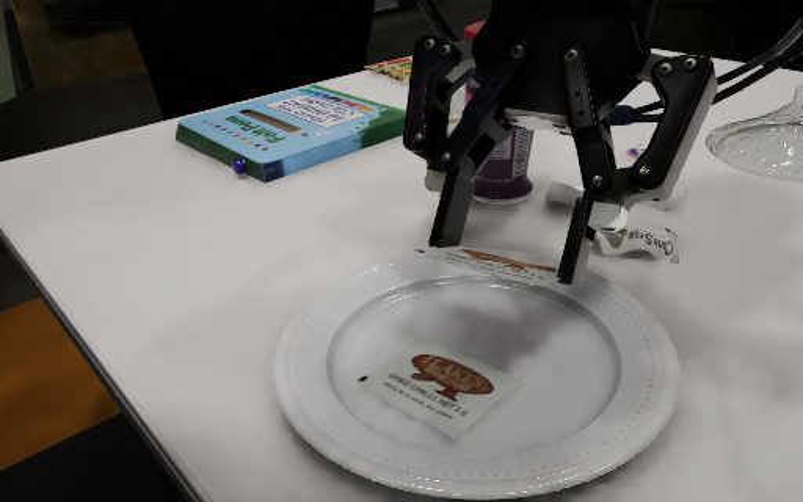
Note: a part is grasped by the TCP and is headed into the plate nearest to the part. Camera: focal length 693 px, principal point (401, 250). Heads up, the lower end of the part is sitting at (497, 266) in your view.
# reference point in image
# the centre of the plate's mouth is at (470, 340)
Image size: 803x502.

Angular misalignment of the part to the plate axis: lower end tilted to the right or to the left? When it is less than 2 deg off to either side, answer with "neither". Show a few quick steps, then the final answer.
Lower end at (497, 266)
10 mm back along its center line: (501, 245)
If it were straight, that would be at (497, 247)
The difference has a component of 3.3 px to the right
At about 2.23 px/mm, that's 3.3 / 2.23 = 1.5 mm
Its top leans asin(1.5 / 10) = 9° that way, so its lower end points to the left
So: Left
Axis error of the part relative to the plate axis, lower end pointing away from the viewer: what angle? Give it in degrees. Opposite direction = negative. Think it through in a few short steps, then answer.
Lower end at (497, 266)
10 mm back along its center line: (501, 245)
If it were straight, that would be at (497, 247)
The difference has a component of 3.3 px away from the viewer
At about 1.05 px/mm, that's 3.3 / 1.05 = 3.1 mm
Its top leans asin(3.1 / 10) = 18° that way, so its lower end points toward the viewer
So: -18
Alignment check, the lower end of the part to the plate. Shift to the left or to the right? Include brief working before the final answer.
Lower end at (497, 266), plate at (470, 340)
Gap along the axis ≈ 40.1 mm
Pushed straight in, it lands at (496, 338)
Its miss has a component of 25.8 px to the right
Scale that way ≈ 2.08 px/mm
Offset = 25.8 / 2.08 = 12.4 mm
So: Left
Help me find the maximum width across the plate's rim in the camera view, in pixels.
375
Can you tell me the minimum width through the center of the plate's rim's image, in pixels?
227
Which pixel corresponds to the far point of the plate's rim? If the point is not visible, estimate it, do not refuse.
(473, 252)
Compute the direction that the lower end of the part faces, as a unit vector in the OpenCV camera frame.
[-0.13, 0.97, 0.19]
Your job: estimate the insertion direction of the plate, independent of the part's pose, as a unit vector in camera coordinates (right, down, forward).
[0.05, 0.88, 0.48]
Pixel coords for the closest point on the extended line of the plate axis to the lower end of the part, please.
(470, 268)
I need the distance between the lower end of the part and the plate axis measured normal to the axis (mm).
12.6
